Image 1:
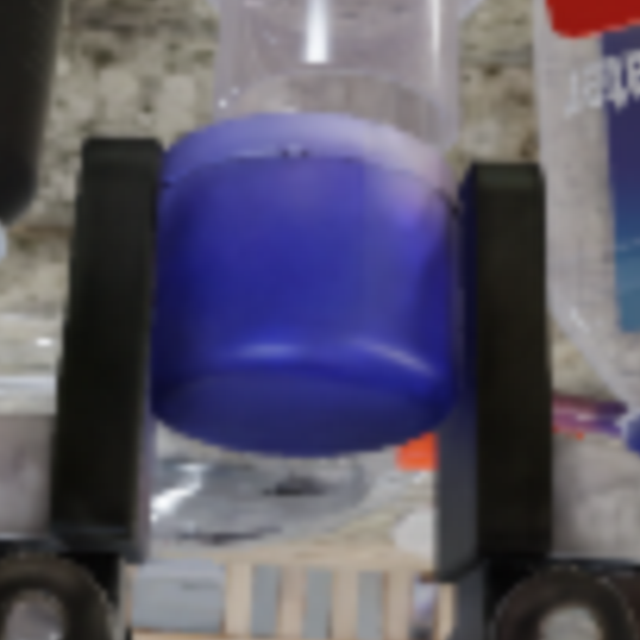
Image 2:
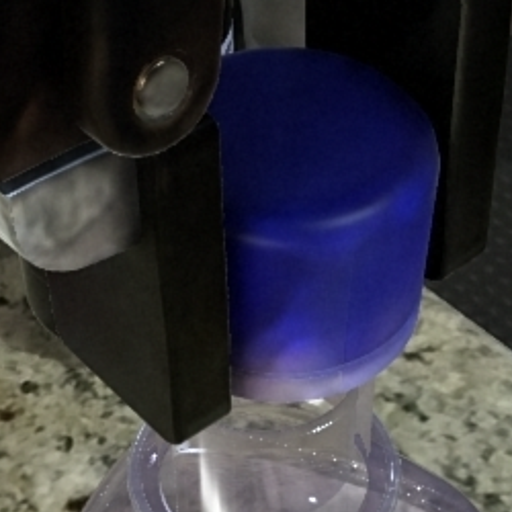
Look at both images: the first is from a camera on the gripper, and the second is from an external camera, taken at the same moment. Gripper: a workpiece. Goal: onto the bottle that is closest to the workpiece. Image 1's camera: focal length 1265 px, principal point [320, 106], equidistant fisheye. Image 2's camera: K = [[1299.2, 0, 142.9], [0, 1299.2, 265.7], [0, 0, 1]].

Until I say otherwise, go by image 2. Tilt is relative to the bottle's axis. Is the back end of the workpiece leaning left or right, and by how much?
Right, 2°

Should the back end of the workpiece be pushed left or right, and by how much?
Left, 2°

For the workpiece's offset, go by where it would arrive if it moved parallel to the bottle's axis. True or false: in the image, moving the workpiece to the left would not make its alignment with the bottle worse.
True

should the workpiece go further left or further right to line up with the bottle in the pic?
further left

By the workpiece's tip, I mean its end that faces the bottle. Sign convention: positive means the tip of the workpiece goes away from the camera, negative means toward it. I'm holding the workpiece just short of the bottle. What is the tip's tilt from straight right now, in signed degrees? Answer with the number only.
4

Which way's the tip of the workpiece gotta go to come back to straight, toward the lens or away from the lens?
Toward

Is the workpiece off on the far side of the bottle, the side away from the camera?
Yes

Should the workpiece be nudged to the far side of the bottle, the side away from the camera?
No
